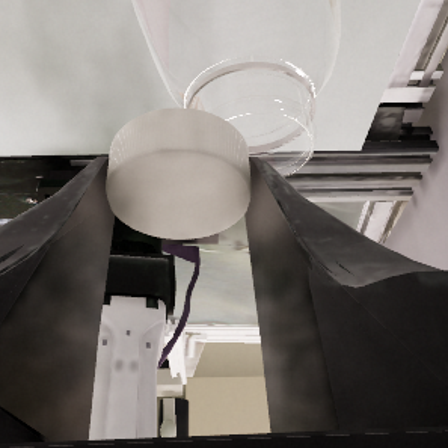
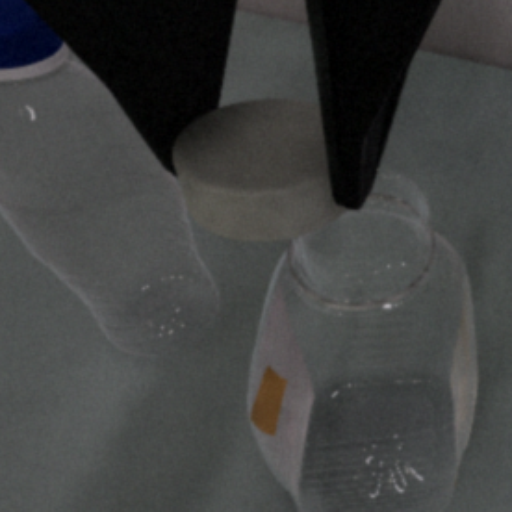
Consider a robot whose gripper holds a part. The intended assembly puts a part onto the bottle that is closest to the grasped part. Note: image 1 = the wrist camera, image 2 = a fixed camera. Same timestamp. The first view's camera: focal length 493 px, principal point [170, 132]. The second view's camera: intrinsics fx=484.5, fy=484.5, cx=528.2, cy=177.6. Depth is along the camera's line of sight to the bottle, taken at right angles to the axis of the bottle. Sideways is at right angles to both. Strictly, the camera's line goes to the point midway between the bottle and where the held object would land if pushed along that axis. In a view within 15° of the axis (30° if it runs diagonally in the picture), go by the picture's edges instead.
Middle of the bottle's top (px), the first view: [254, 151]
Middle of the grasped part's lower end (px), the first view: [179, 159]
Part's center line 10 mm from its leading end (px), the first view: [178, 184]
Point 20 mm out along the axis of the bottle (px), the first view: [260, 207]
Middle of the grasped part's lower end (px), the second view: [278, 185]
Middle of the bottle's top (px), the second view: [361, 210]
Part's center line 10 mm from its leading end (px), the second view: [273, 156]
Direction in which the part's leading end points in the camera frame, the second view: [-0.18, 0.77, 0.61]
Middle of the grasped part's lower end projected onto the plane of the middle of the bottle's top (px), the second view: [280, 192]
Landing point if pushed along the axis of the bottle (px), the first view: [179, 151]
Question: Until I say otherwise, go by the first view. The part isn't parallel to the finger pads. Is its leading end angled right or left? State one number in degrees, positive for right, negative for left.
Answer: 0
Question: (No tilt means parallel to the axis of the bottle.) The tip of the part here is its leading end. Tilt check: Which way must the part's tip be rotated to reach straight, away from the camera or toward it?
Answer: The tip must be rotated 6° toward the camera.
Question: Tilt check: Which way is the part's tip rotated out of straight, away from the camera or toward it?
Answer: The tip is rotated 6° away from the camera.
